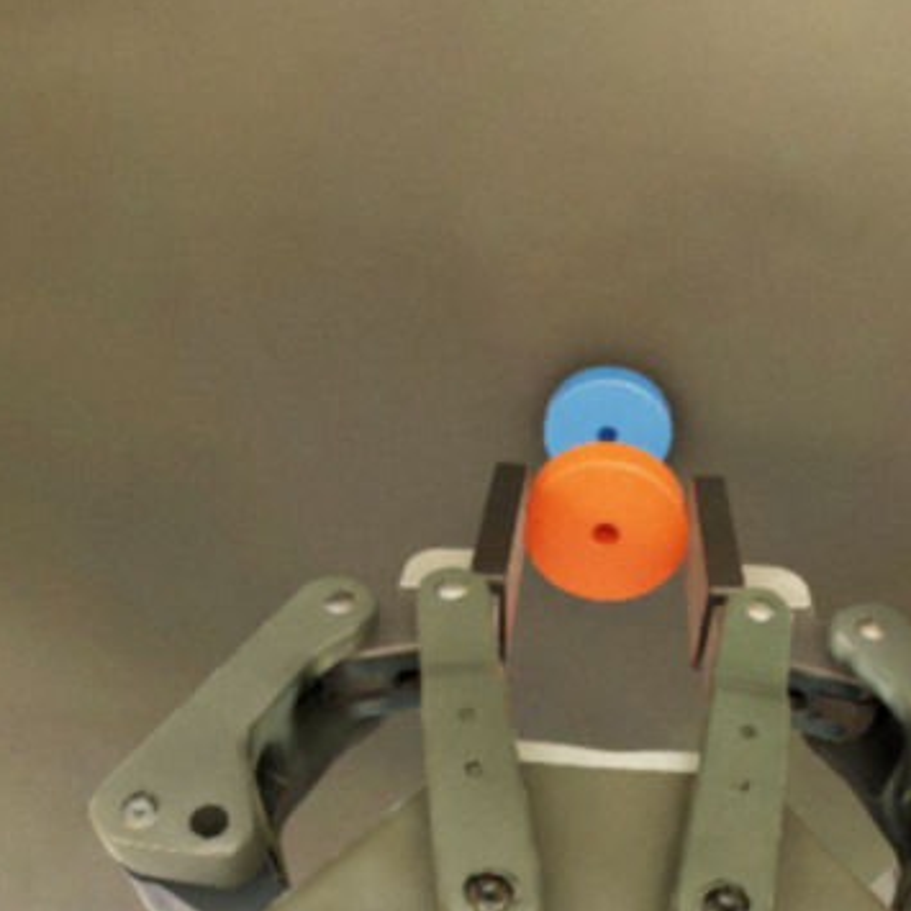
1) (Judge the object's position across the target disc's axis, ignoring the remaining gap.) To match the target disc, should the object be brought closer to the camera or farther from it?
Farther
